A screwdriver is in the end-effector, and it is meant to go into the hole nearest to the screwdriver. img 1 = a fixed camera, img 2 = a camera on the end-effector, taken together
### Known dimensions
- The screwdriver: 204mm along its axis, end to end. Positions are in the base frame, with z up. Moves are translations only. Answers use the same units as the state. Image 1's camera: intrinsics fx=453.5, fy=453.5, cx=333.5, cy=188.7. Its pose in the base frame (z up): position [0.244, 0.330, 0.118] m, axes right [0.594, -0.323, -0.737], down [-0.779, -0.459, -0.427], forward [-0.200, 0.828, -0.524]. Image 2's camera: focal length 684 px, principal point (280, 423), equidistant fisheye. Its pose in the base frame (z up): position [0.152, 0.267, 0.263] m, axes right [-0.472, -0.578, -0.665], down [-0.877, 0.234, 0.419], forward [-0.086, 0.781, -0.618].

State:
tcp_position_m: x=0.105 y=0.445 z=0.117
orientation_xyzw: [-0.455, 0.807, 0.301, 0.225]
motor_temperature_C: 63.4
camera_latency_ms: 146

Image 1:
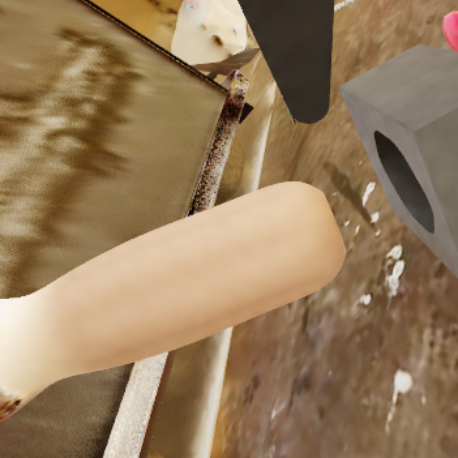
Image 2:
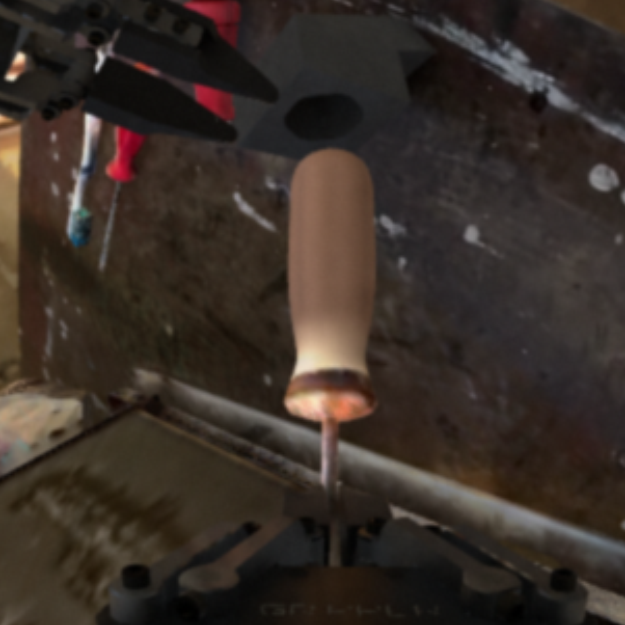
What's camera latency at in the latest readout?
146 ms

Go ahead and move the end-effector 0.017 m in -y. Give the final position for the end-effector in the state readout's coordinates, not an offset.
x=0.105 y=0.428 z=0.117
